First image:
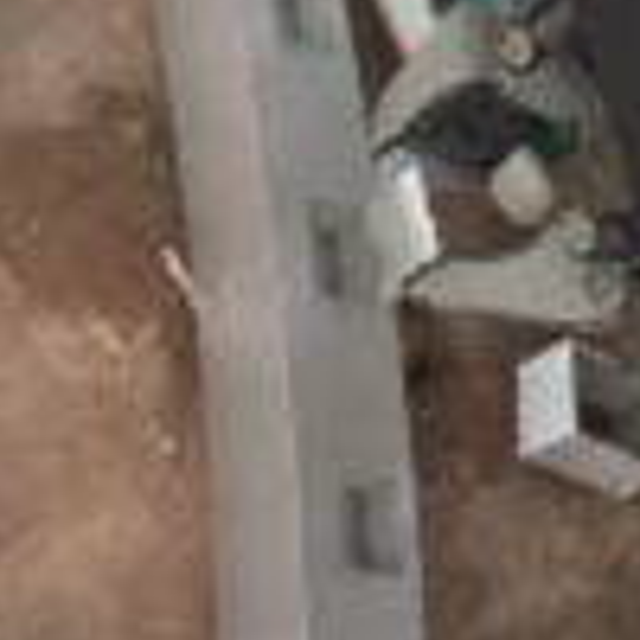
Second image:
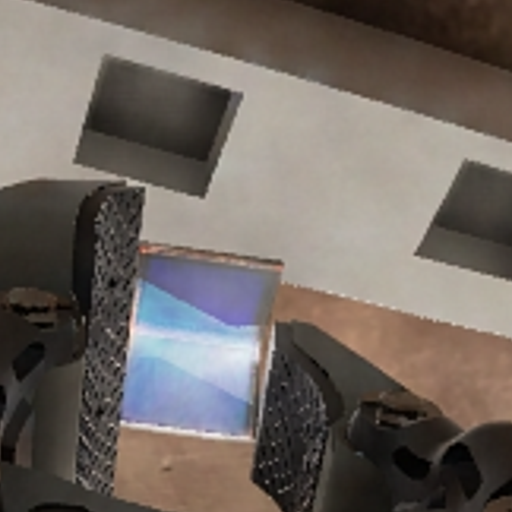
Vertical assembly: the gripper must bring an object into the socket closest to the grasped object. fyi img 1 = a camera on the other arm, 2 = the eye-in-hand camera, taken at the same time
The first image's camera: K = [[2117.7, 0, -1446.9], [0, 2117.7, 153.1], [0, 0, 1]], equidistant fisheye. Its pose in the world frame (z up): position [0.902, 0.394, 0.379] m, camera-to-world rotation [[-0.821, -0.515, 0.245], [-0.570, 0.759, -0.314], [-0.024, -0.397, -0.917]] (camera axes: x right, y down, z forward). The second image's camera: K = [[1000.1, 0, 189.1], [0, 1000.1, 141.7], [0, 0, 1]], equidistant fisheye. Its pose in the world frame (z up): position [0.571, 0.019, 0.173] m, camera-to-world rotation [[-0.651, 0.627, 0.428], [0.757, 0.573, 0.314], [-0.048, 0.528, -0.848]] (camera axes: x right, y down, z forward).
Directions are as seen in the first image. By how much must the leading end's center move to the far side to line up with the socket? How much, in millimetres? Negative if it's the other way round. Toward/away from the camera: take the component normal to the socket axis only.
14

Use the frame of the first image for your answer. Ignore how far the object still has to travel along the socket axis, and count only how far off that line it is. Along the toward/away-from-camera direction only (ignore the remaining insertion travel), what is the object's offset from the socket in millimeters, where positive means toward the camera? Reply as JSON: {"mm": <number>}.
{"mm": 14}

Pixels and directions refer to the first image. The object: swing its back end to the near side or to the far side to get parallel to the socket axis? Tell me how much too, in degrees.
3.7° to the far side

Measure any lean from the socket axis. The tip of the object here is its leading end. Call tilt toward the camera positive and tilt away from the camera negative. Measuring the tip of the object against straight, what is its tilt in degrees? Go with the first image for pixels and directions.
-3.7°

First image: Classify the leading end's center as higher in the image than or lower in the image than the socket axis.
Lower

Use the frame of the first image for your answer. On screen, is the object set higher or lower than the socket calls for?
lower

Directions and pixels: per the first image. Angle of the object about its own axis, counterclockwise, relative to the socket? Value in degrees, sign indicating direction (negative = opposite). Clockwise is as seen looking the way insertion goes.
8.4

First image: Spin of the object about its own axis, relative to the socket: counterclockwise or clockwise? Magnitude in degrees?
8.4° counterclockwise

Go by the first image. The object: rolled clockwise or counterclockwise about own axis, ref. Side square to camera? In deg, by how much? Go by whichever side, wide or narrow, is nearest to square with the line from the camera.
Can't tell exactly from this view: somewhere between 32.0° clockwise and 4.0° clockwise. A closer look or another angle would help.

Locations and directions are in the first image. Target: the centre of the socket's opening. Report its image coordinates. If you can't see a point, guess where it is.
x=342, y=250

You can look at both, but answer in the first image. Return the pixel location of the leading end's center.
x=399, y=248

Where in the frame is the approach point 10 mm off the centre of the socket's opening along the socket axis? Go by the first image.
x=368, y=234

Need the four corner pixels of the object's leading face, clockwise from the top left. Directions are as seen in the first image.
x=358, y=203, x=416, y=202, x=438, y=293, x=380, y=296

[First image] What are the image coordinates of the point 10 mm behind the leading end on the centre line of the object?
x=426, y=231

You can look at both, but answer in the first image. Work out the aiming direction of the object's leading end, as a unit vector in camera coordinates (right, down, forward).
[0.09, 0.40, 0.91]

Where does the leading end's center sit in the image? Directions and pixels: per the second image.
x=202, y=297

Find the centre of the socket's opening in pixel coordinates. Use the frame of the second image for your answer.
x=155, y=129

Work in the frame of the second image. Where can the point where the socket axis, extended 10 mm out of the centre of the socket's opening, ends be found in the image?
x=151, y=161

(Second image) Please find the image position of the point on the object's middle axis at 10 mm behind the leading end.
x=198, y=346

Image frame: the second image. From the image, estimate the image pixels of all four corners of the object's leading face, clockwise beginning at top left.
x=139, y=240, x=283, y=260, x=258, y=349, x=126, y=331

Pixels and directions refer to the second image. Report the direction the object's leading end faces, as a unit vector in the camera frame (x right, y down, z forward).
[0.06, -0.58, 0.81]

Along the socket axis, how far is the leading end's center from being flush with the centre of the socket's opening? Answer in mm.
28 mm

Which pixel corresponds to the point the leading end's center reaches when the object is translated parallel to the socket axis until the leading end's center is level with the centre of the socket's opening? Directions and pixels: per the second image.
x=208, y=192

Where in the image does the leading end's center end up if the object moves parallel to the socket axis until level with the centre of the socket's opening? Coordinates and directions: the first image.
x=321, y=294
